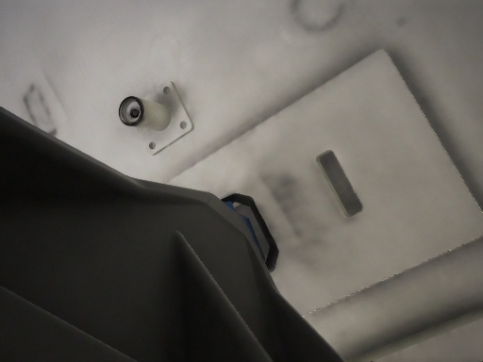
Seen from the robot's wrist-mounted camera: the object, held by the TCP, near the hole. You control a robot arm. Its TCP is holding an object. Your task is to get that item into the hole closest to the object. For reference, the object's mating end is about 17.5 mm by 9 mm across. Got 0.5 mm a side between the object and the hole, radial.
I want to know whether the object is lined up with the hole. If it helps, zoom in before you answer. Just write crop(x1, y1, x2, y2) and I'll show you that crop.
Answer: crop(180, 180, 310, 310)
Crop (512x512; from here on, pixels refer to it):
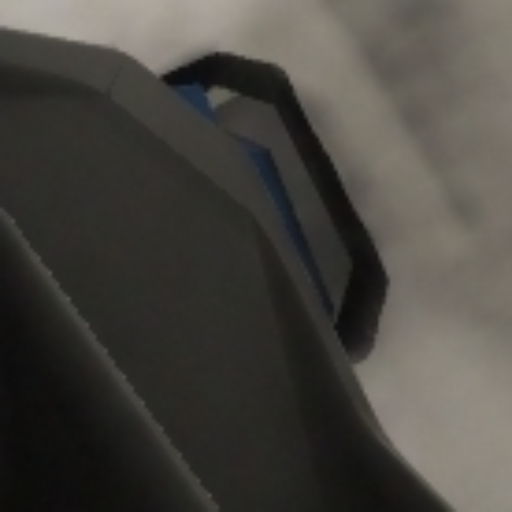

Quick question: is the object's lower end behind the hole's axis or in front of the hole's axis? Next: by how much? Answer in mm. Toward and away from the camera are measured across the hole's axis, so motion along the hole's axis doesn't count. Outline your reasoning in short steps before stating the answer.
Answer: Leading end at (243, 253), hole at (253, 216)
Gap along the axis ≈ 4.1 mm
Pushed straight in, it lands at (266, 246)
Its miss has a component of 4.7 px toward the viewer
Scale that way ≈ 13.51 px/mm
Offset = 4.7 / 13.51 = 0.3 mm
Answer: In front, 0.3 mm

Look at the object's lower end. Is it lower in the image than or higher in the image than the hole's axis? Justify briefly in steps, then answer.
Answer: Leading end at (243, 253), hole at (253, 216)
Gap along the axis ≈ 4.1 mm
Pushed straight in, it lands at (266, 246)
Its miss has a component of 32.7 px toward the bottom of the picture
Scale that way ≈ 14.78 px/mm
Offset = 32.7 / 14.78 = 2.2 mm
Answer: Lower

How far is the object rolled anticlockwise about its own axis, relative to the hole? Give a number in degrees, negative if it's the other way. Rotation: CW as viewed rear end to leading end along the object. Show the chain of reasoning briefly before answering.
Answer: Across its leading end, its midline runs from (193, 130) to (293, 378)
Matched to the hole, that would run from (184, 135) to (303, 374)
So it's rolled about 5° clockwise
Answer: -5

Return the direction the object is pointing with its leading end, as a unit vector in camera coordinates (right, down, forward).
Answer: [0.36, -0.01, 0.93]

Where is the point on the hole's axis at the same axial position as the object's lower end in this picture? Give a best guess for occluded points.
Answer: (229, 222)
